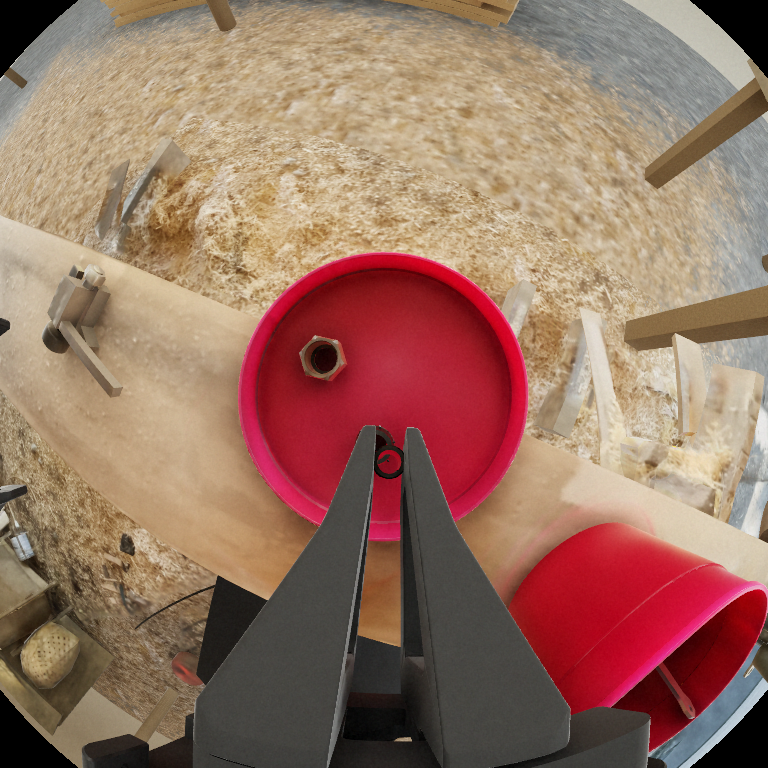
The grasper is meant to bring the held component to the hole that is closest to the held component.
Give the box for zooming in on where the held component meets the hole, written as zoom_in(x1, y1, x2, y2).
zoom_in(330, 410, 430, 510)
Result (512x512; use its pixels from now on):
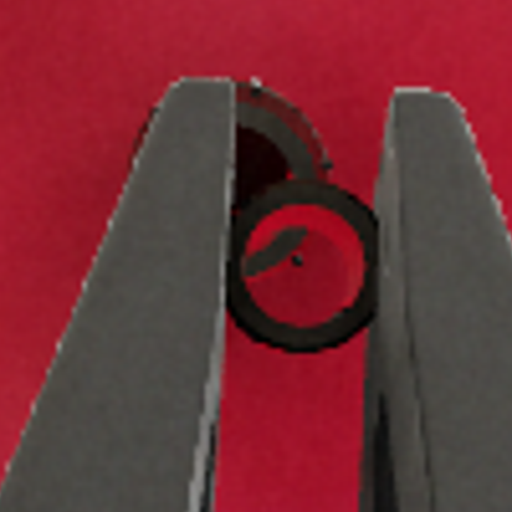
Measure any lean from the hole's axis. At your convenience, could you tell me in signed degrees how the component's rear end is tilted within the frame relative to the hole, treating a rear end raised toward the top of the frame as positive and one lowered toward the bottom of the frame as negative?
+17°
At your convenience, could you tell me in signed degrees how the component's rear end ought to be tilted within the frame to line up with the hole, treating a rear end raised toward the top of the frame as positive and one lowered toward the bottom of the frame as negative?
-17°
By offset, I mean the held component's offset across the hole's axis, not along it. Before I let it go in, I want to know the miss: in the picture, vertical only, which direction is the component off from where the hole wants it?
Down
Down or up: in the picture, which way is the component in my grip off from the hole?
down
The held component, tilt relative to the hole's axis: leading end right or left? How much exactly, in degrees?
left, 1°
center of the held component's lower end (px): [296, 278]
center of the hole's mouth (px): [226, 191]
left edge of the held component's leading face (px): [219, 277]
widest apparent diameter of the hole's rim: 138 px
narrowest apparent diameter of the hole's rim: 133 px
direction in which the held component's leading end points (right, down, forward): [-0.02, 0.28, 0.96]
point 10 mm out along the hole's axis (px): [220, 219]
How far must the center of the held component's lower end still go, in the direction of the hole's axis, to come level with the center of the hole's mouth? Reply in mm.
Can't tell exactly when looking along the axis: roughly 18 to 32 mm. A look from the side would help.
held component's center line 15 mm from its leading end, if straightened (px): [297, 344]
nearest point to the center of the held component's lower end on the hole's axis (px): [214, 255]
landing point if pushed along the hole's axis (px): [295, 210]
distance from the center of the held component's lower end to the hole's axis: 5.3 mm
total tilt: 17°
